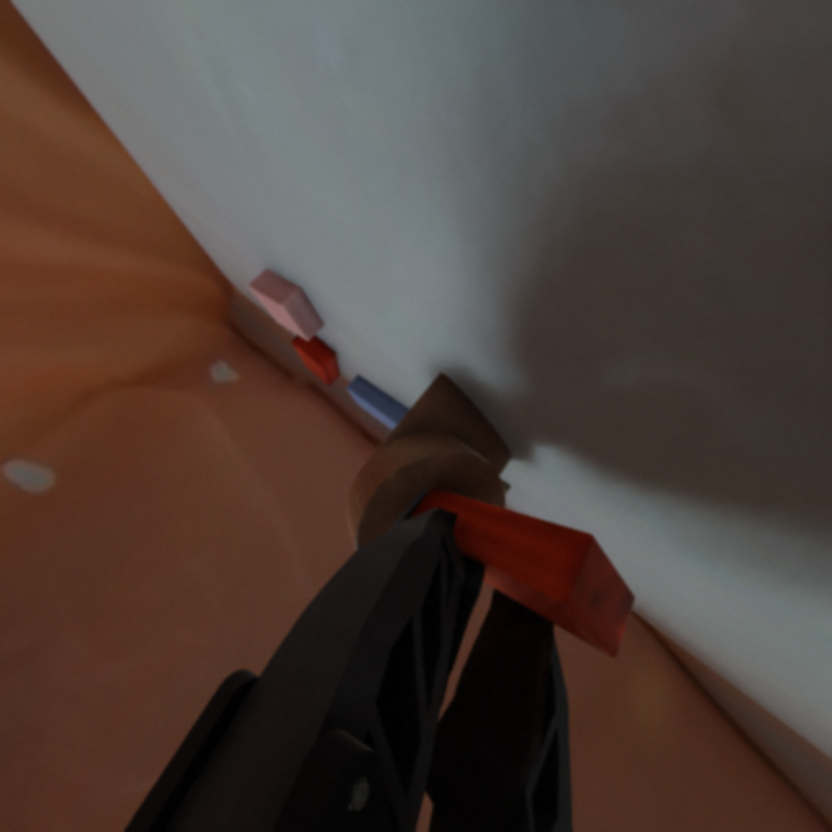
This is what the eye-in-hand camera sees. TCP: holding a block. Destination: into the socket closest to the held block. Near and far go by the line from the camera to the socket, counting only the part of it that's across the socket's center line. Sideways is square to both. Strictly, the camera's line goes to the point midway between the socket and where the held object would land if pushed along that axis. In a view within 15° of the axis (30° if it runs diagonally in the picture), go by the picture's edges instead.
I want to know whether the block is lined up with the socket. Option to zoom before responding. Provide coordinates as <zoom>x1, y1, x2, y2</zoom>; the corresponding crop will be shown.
<zoom>320, 380, 710, 770</zoom>
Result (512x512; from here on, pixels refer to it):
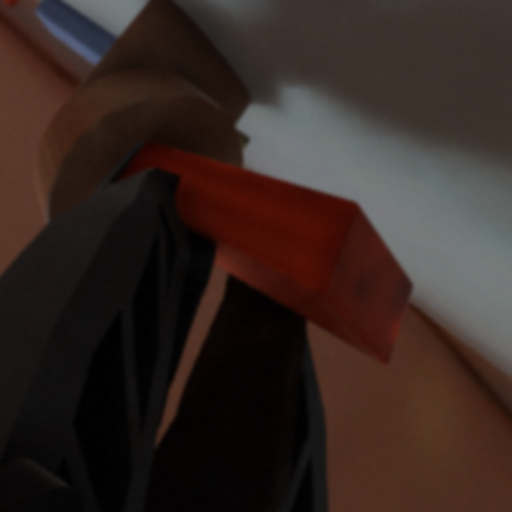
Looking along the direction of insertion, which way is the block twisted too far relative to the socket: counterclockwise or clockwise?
clockwise
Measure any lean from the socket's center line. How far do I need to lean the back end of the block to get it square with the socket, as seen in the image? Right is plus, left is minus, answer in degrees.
-20°
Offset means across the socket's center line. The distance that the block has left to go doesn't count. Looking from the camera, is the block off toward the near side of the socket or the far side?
Near side
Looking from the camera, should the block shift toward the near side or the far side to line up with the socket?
Far side
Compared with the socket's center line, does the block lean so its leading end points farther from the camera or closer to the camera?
Farther
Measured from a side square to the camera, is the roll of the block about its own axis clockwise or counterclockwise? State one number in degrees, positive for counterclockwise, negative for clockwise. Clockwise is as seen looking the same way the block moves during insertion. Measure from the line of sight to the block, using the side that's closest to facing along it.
-17
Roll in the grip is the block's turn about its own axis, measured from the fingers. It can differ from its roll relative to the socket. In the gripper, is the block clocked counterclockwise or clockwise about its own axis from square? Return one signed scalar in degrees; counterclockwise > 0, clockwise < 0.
2
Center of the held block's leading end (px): (158, 191)
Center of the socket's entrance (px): (153, 192)
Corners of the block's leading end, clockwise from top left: (144, 138), (199, 197), (172, 242), (111, 184)
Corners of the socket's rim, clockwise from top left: (141, 145), (202, 192), (165, 233), (99, 191)
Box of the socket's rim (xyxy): [99, 145, 202, 233]
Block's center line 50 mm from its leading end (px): (325, 265)
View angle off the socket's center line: 45°
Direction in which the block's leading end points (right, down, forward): [-0.54, 0.02, 0.84]
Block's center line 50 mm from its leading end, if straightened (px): (279, 364)
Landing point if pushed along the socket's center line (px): (153, 183)
